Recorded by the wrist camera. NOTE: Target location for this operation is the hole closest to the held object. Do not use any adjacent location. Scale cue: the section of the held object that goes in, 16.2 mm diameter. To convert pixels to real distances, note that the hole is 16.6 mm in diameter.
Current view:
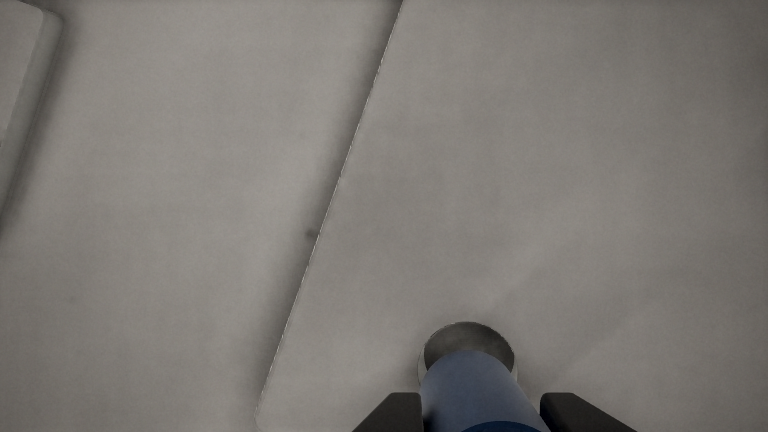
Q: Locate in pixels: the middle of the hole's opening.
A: [467, 371]
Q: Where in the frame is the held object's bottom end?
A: [468, 398]
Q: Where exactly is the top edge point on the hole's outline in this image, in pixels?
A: [467, 321]
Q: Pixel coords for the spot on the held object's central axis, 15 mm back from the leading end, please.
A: [475, 419]
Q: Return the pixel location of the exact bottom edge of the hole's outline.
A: [467, 421]
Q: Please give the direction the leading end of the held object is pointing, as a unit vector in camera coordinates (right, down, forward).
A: [0.04, 0.03, 1.00]
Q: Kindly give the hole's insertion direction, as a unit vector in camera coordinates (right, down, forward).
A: [0.13, -0.02, 0.99]
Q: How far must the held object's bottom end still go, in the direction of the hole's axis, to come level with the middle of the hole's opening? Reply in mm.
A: Can't tell exactly when looking along the axis: probably 0 to 8 mm. A look from the side would help.
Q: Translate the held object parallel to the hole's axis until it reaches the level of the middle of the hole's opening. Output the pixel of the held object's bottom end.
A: [469, 391]
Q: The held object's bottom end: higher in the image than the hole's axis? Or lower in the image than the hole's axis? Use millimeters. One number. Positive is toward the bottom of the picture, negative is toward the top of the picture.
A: 3.4
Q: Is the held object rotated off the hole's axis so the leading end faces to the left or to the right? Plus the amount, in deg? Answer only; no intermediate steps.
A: 5° left
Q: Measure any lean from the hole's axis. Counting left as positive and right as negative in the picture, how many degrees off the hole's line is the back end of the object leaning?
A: -5°
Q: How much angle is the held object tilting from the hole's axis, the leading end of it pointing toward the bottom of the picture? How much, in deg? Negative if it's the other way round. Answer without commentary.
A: 3
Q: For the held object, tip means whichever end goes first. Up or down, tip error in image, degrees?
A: Down 3°
